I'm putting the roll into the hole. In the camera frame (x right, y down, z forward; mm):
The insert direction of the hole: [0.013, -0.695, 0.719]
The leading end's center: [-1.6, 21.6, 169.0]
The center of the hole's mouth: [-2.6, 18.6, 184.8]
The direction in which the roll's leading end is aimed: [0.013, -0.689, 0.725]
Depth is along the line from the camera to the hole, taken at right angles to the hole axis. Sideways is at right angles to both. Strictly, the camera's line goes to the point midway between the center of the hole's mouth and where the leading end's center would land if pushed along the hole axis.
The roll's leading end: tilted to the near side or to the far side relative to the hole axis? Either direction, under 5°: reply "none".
none
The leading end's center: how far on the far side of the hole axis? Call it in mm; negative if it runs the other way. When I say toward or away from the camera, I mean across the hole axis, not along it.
-8.8
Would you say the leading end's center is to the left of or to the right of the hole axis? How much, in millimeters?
Right, 0.9 mm
